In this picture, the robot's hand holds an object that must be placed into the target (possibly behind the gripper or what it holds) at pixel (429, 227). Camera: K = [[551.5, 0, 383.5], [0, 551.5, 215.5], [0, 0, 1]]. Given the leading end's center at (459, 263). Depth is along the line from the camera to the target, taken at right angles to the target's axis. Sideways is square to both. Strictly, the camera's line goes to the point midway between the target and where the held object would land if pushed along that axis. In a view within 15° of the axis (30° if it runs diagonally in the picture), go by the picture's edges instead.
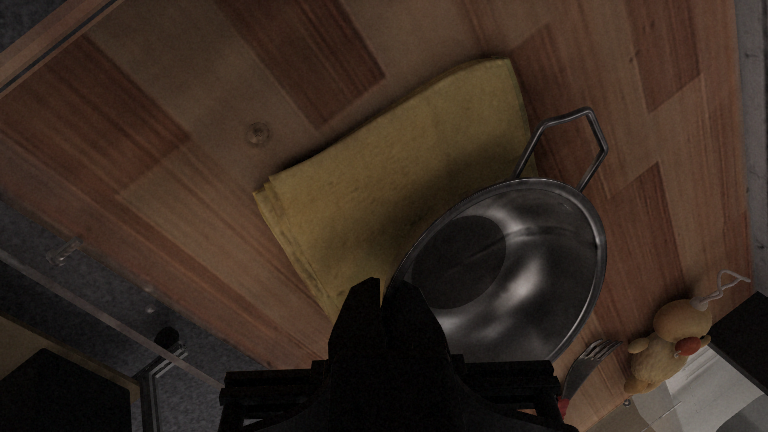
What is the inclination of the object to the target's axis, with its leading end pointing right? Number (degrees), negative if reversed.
-4
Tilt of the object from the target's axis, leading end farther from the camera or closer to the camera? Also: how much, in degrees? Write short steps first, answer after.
If it were straight, the object would be seen about 49° from end-on
It's seen about 44° from end-on
Its tail end leans 49 - 44 = 5° closer to the camera, so its leading end points farther from the camera
So: 5° farther
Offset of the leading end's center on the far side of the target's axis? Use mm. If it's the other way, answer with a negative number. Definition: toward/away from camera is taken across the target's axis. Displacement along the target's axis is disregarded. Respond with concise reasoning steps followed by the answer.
Leading end at (459, 263), target at (429, 227)
Gap along the axis ≈ 5.3 mm
Pushed straight in, it lands at (452, 255)
Its miss has a component of 36.5 px farther from the camera
Scale that way ≈ 1.68 px/mm
Offset = 36.5 / 1.68 = 21.7 mm
So: 21.7
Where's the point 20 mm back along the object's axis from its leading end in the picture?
(484, 288)
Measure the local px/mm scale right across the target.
2.5
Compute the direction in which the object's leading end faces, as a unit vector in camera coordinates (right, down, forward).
[-0.39, -0.43, 0.82]
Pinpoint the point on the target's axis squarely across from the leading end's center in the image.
(435, 235)
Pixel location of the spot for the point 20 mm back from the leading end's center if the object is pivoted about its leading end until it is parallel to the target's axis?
(484, 293)
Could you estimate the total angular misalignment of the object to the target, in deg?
6
